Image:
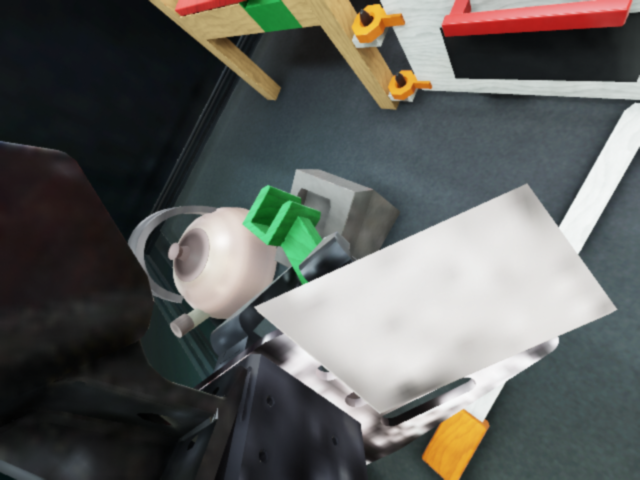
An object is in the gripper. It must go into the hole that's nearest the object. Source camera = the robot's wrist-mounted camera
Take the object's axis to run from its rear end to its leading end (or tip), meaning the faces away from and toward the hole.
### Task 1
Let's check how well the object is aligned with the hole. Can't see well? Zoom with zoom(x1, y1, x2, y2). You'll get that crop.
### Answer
zoom(240, 170, 360, 290)
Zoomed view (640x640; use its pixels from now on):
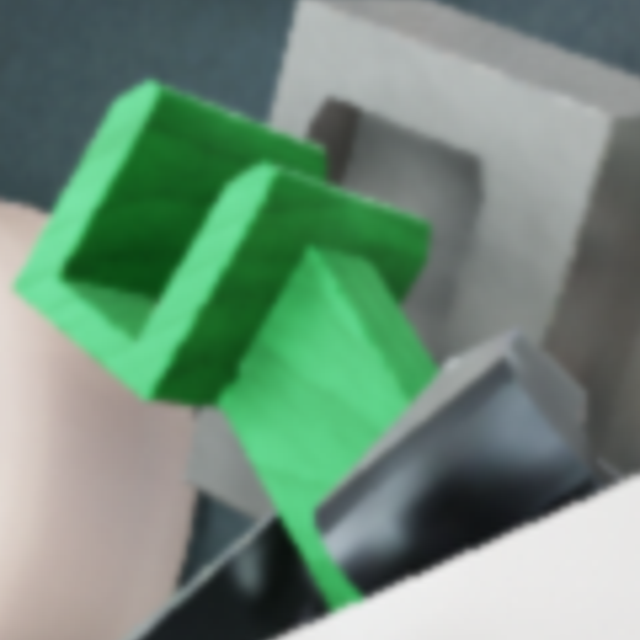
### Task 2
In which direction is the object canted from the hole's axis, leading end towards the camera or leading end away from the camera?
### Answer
Away
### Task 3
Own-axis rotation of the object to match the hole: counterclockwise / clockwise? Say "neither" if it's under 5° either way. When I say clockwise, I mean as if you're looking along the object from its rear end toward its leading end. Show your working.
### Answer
Across its leading end, its midline runs from [268, 371] to [378, 187]
Matched to the hole, that would run from [281, 380] to [364, 179]
So it's rolled about 10° clockwise
Answer: Counterclockwise
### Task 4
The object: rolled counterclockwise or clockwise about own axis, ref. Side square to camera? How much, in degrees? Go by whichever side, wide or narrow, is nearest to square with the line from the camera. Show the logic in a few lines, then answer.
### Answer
Across its leading end, its midline runs from [268, 371] to [378, 187]
Square to the camera, that would run from [296, 386] to [348, 174]
So it's rolled about 20° clockwise
Answer: Clockwise, 20°
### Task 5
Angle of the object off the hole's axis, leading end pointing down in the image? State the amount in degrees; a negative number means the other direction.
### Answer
14
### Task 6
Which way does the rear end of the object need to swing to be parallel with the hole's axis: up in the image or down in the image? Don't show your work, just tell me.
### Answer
Down
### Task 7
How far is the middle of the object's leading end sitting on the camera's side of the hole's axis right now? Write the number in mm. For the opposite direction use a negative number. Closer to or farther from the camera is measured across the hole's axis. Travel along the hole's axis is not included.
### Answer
1.2
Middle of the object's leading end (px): [322, 280]
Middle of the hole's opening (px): [371, 243]
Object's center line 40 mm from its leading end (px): [137, 234]
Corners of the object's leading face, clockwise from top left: [314, 143], [445, 233], [330, 421], [208, 324]
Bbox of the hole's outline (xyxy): [261, 90, 493, 396]
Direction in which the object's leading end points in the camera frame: [0.45, 0.08, 0.89]
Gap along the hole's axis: 15.3 mm
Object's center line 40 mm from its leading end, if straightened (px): [119, 329]
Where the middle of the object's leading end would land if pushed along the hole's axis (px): [384, 265]
